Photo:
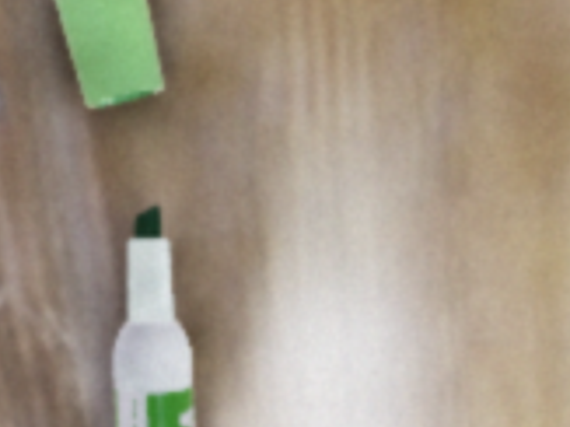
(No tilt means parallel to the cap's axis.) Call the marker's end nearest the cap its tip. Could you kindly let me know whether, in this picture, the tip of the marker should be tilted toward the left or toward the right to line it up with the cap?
The tip should be tilted toward the left.
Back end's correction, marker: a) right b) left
a
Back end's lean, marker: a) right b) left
b
